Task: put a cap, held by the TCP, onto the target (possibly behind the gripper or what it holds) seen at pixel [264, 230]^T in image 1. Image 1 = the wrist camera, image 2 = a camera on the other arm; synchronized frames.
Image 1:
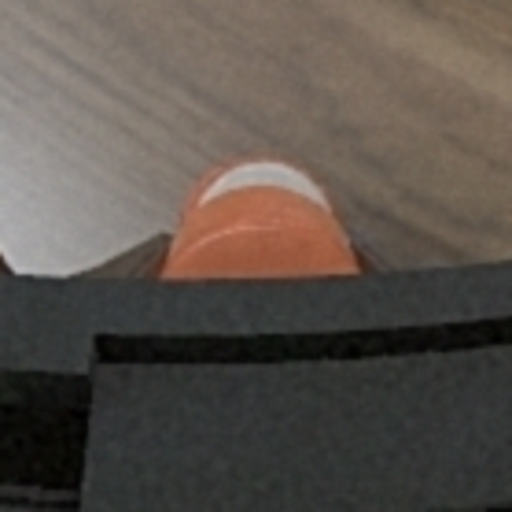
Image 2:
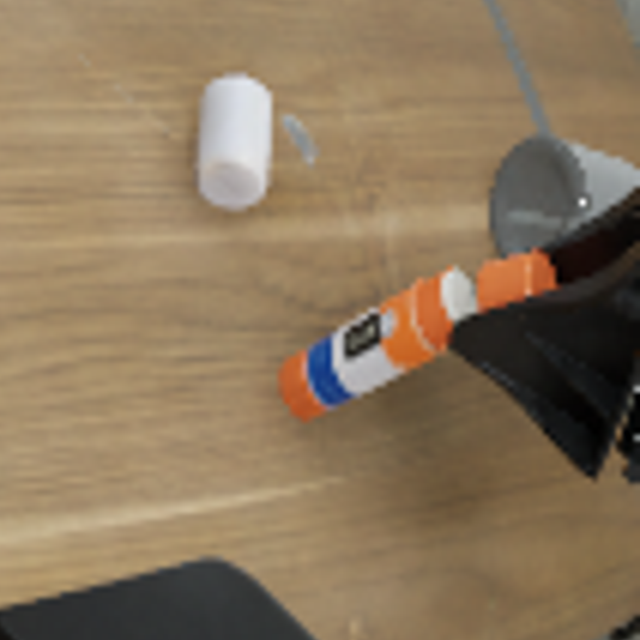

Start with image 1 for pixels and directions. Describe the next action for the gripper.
Swing the cap's rear end 3.6 deg right and 13.0 deg toward the top of the picture, pivoting on its leading end. Move the cap 1.4 mm right and 6.7 mm toward the top of the picture. Then slide it straight on.
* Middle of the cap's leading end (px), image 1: [260, 272]
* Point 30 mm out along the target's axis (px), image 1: [280, 225]
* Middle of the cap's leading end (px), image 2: [493, 302]
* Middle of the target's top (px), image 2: [463, 298]
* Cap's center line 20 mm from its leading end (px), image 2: [535, 292]
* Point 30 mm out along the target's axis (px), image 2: [519, 263]
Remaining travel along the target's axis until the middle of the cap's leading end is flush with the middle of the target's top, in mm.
Unclear from this far: about 0 to 17 mm. A closer look would help.
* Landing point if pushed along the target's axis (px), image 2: [470, 315]
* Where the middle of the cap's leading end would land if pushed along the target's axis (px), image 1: [255, 271]
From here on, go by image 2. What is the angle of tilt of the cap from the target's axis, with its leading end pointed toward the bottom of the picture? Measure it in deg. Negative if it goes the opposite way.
-13.5
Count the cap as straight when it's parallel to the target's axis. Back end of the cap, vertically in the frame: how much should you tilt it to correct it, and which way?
13.5°, up
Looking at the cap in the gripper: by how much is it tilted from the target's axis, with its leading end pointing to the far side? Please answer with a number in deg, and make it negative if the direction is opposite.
-0.8
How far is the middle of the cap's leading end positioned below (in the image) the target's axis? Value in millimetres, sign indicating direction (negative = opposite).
6.8
